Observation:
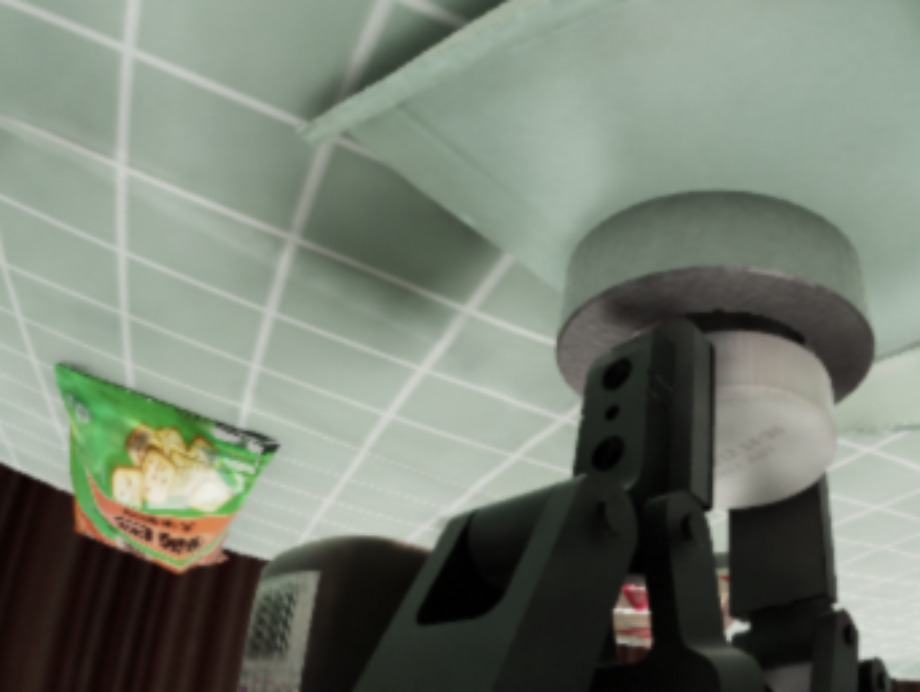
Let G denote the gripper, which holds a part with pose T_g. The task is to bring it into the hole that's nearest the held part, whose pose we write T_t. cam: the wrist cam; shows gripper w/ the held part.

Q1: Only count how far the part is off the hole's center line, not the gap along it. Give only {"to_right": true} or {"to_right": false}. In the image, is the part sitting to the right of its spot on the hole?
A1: {"to_right": true}
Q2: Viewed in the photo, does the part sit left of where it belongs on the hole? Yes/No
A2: No
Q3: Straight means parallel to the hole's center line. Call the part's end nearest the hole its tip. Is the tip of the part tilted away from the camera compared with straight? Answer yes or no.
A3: yes
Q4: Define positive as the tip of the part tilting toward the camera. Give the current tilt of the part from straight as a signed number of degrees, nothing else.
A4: -9
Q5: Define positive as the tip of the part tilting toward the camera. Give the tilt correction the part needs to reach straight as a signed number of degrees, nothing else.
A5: 9
